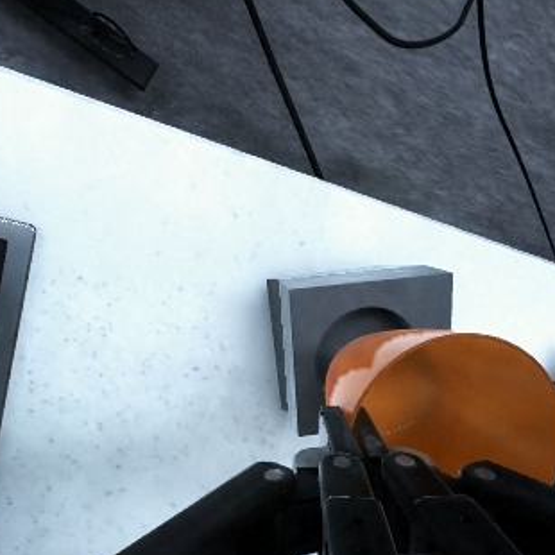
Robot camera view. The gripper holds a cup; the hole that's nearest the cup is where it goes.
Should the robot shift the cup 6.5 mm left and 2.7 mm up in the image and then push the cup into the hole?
No. That move goes the wrong way. Swing the cup's rear end 5 degrees down in the image, pivoting on its leading end. Move the cup 6.5 mm right and 2.7 mm up in the image. Then guide it straight in.
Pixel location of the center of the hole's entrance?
[367, 359]
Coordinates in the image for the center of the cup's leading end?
[373, 382]
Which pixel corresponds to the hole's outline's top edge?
[370, 306]
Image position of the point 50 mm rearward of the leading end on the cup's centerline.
[418, 417]
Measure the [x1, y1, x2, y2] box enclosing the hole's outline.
[315, 306, 418, 408]
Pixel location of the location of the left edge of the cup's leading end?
[324, 384]
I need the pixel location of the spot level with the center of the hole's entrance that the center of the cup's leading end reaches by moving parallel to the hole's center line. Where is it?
[355, 364]
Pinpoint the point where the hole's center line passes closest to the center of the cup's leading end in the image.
[386, 376]
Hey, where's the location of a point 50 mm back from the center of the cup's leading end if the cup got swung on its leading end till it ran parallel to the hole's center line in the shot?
[417, 428]
